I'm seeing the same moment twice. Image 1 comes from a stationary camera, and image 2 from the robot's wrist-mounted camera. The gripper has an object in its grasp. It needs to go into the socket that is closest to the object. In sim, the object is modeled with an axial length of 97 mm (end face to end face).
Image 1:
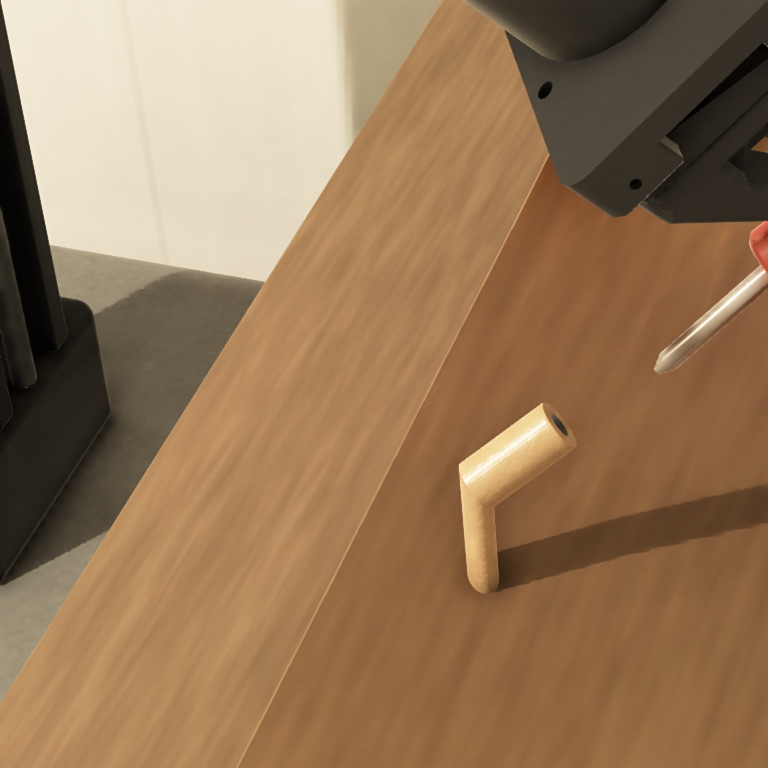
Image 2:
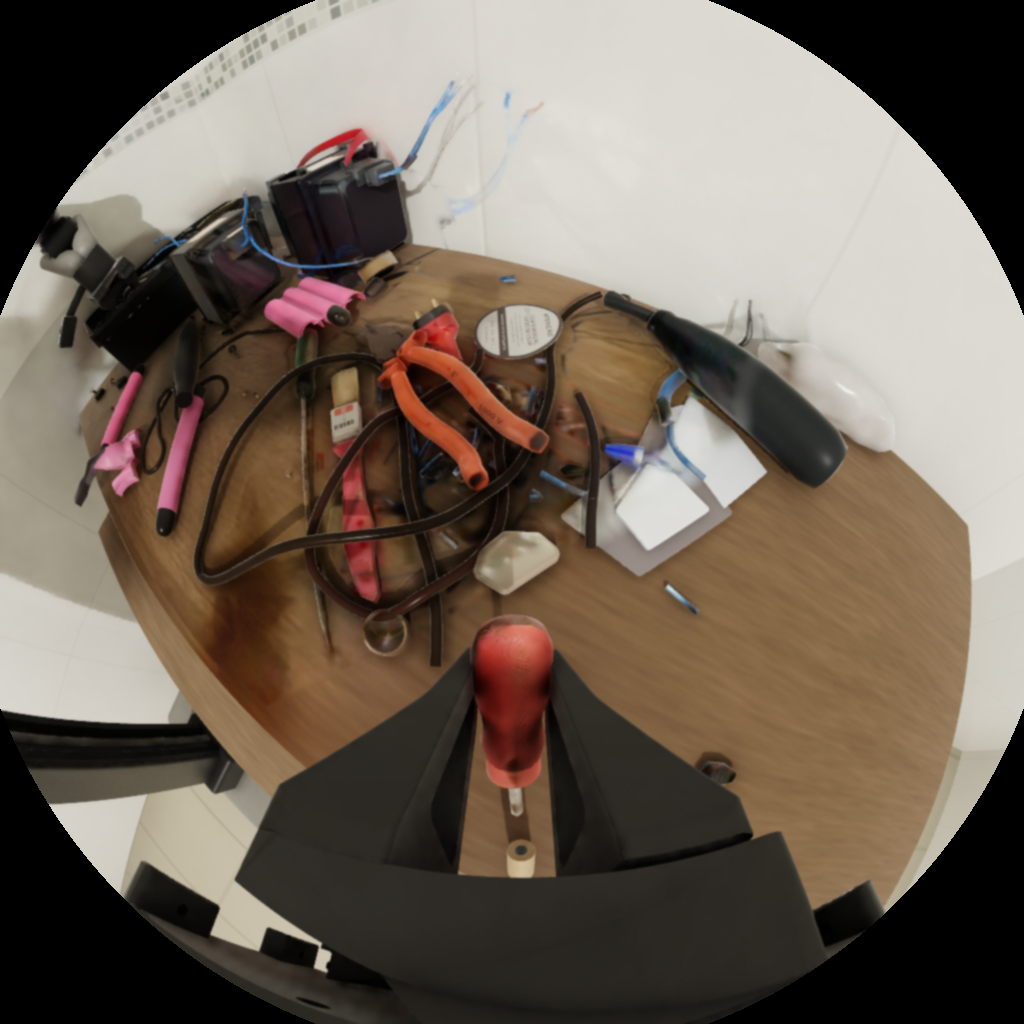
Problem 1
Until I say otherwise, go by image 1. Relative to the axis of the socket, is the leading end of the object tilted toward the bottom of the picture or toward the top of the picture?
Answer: Down
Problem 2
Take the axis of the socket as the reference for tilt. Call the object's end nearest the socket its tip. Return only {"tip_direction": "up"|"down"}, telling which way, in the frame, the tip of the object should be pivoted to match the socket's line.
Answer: {"tip_direction": "up"}
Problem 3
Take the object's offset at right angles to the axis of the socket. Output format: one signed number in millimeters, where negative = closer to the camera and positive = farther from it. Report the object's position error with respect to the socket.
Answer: 4.8
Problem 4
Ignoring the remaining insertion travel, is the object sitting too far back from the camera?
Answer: Yes.
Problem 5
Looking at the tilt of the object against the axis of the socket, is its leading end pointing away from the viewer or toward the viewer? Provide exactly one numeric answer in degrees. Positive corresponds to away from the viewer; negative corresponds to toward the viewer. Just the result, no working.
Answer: 2
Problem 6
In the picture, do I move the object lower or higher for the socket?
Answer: Move it higher in the picture.
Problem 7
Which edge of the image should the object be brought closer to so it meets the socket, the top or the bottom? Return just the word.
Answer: top
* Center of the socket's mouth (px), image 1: [559, 424]
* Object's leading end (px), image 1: [656, 371]
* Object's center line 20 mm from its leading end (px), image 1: [724, 315]
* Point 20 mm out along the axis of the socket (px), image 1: [630, 373]
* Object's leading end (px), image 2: [517, 814]
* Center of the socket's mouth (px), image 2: [521, 850]
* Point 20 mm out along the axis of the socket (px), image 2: [521, 829]
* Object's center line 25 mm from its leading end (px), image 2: [516, 783]
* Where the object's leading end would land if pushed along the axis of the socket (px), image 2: [517, 840]
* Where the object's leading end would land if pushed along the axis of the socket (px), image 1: [571, 432]
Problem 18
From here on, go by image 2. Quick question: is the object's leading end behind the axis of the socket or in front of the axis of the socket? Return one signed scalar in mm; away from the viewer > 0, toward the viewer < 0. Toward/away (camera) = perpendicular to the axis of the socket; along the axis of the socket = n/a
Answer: 5.4
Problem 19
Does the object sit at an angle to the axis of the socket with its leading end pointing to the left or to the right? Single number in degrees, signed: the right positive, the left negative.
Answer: 1
